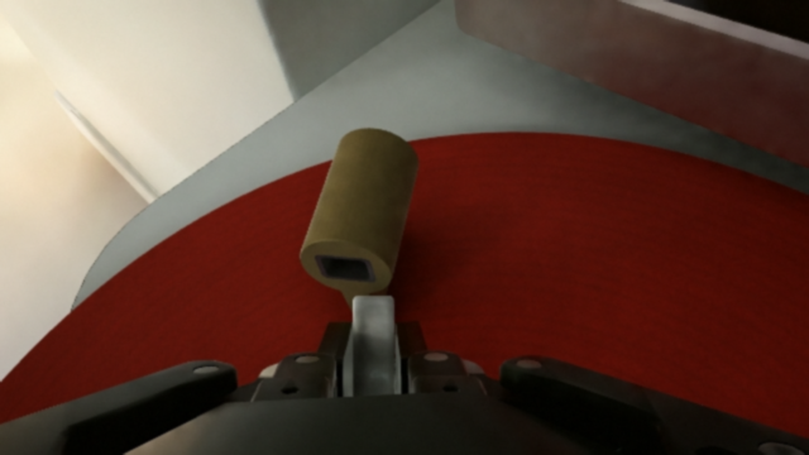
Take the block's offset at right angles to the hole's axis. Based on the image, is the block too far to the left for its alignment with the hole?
No
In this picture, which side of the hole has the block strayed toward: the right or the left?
It has strayed toward the right.
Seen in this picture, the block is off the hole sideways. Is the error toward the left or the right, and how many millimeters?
Toward the right, 10.1 mm
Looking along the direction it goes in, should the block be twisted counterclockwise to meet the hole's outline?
Yes.
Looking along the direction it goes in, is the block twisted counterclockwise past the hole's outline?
No.
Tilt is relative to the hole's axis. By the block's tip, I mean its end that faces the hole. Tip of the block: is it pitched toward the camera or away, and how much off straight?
Toward, 5°
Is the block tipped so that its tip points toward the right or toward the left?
Its tip points toward the left.
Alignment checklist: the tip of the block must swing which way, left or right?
right
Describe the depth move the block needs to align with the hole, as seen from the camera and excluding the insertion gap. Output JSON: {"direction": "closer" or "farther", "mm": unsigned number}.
{"direction": "closer", "mm": 7.5}
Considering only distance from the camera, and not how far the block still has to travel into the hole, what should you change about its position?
Move it closer to the camera
